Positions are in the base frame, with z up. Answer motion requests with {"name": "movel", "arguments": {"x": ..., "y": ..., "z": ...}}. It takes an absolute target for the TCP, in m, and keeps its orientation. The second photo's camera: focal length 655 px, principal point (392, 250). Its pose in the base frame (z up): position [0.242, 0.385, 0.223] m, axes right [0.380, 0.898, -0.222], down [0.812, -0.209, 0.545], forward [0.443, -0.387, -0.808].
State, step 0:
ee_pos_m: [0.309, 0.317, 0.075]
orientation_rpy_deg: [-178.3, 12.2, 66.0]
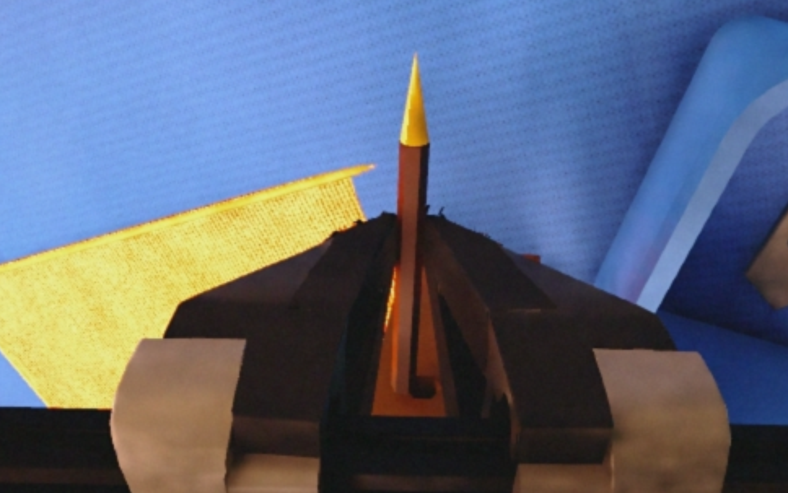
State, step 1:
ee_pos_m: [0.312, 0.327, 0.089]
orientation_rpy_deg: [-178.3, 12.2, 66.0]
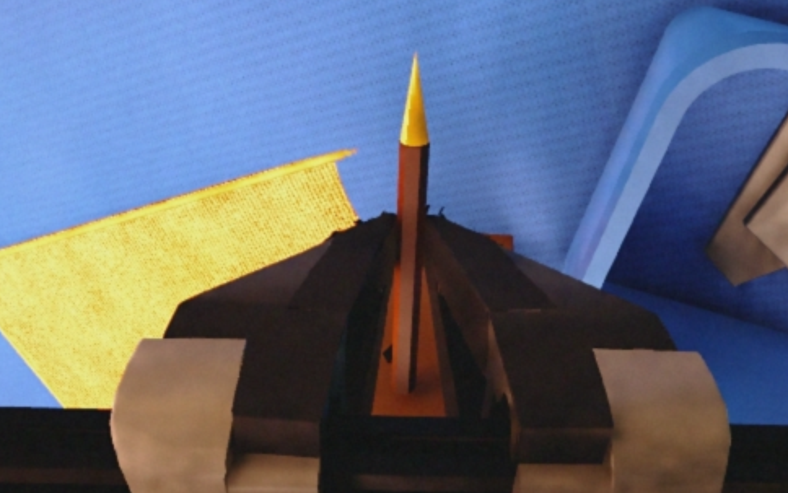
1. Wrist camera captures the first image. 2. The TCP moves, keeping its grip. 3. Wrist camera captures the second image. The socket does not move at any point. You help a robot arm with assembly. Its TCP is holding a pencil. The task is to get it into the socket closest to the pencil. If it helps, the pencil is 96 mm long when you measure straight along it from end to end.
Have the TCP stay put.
{"name": "movel", "arguments": {"x": 0.312, "y": 0.327, "z": 0.089}}

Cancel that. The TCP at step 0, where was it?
[0.309, 0.317, 0.075]
